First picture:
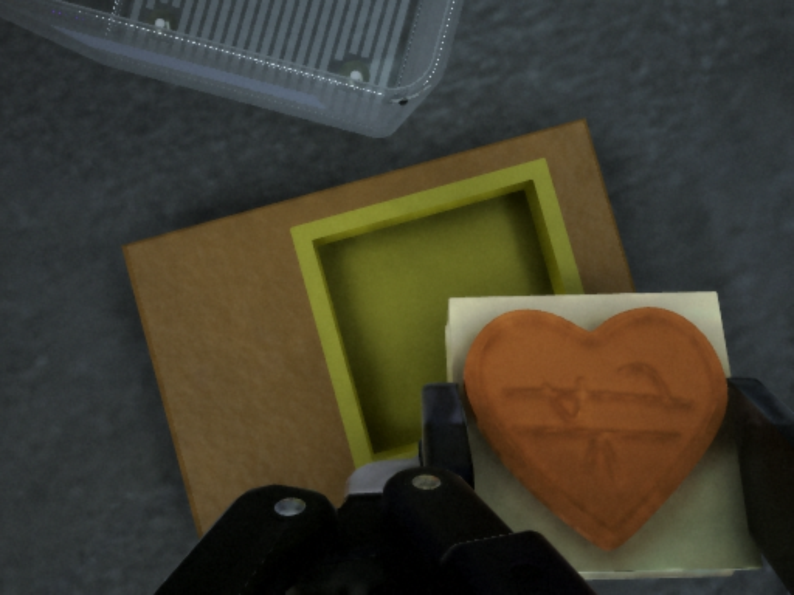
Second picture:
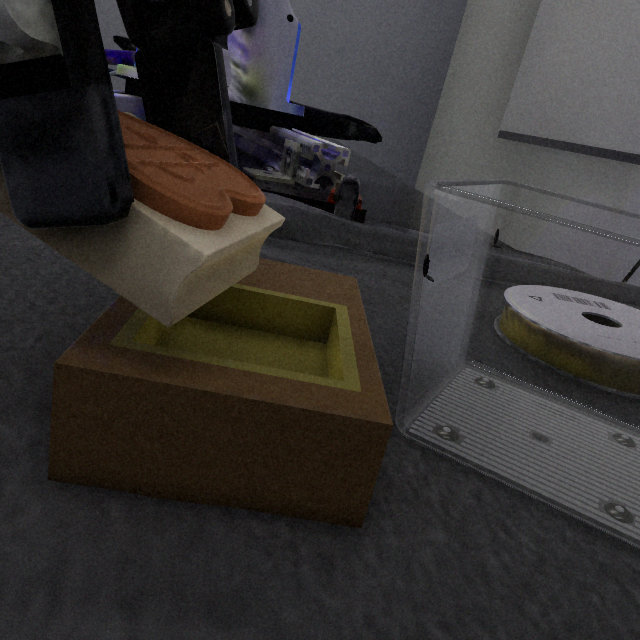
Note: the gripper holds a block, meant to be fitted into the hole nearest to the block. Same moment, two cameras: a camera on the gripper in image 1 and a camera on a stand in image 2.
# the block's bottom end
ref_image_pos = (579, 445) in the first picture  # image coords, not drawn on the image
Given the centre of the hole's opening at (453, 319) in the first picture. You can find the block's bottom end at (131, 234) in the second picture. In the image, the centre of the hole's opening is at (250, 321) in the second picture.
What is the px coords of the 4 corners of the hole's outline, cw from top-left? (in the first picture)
(311, 240), (532, 179), (596, 399), (372, 461)
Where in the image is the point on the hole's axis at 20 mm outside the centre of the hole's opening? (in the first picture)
(459, 317)
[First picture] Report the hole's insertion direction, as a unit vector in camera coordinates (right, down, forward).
[0.00, 0.05, 1.00]
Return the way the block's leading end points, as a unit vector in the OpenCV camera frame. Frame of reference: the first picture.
[0.01, 0.37, 0.93]
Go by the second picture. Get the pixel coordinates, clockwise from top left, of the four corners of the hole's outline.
(179, 276), (335, 307), (344, 381), (131, 340)
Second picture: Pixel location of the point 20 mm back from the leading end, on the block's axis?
(166, 161)
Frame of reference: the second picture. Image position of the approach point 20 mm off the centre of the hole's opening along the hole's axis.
(263, 254)
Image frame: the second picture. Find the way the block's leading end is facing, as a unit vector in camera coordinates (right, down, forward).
[-0.52, 0.77, 0.38]
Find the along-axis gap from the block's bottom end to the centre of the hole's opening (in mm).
22 mm
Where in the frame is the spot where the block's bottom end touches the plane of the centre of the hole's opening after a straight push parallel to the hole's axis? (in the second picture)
(122, 320)
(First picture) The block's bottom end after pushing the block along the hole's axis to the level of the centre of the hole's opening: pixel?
(558, 433)
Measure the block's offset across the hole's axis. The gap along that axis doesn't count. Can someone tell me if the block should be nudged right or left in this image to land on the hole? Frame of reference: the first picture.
It should be nudged left.
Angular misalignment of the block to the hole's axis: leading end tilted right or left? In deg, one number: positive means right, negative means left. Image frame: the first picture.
+1
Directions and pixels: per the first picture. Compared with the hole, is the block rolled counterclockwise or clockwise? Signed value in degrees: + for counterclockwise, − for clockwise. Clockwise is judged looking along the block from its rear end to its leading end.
-14
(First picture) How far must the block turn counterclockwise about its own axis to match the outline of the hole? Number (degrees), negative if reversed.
+14
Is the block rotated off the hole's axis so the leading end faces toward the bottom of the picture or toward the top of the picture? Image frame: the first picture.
down
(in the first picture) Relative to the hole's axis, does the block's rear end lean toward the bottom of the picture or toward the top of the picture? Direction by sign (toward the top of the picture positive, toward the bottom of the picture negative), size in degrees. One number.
+19
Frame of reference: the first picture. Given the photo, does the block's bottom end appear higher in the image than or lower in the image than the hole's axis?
lower
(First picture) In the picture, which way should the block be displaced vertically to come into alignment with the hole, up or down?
Up
